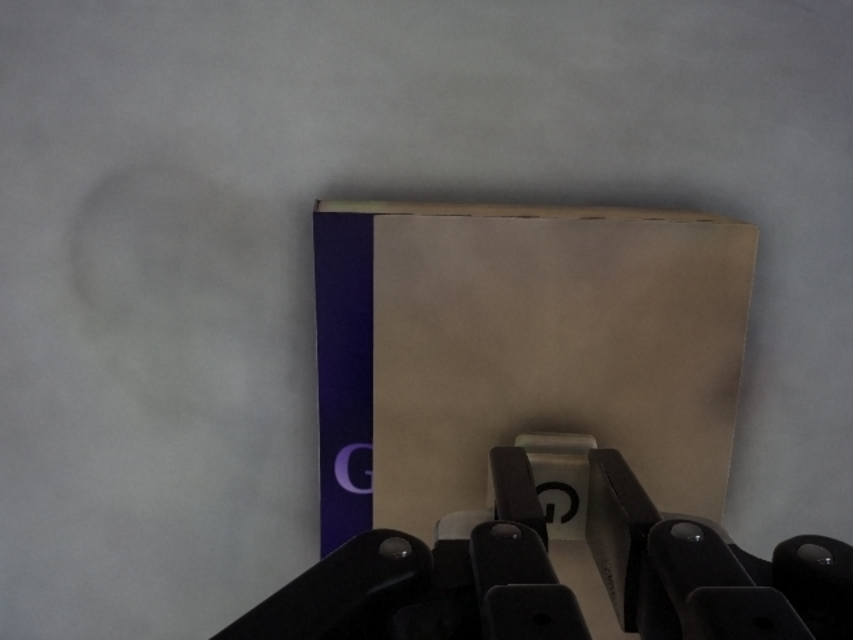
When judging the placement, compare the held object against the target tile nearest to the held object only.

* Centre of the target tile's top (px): [554, 480]
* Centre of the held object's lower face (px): [547, 491]
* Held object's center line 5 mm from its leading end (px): [550, 502]
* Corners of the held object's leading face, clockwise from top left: [508, 452], [593, 454], [585, 530], [503, 527]
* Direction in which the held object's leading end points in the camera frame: [0.00, -0.26, 0.97]
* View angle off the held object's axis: 29°
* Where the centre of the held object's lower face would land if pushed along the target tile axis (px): [544, 476]
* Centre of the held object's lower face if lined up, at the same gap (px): [558, 496]

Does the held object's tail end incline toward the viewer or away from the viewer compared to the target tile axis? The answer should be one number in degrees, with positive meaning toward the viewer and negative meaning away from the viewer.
-2

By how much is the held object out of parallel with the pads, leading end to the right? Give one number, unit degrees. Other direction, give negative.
0

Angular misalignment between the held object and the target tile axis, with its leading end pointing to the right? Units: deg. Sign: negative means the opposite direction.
-3

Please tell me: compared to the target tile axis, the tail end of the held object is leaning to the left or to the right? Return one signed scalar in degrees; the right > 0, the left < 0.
3

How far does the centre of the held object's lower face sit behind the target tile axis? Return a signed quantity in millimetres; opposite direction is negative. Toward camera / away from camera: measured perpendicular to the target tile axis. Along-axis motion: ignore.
-1.6

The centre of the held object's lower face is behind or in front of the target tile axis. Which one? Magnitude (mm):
1.6 mm in front

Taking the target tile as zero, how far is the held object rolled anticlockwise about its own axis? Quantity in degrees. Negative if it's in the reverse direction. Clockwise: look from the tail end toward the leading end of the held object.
0

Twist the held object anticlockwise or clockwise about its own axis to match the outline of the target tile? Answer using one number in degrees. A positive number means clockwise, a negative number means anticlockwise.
0

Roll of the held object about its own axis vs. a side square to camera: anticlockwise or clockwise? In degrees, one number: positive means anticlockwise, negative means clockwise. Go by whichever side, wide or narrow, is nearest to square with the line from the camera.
-20
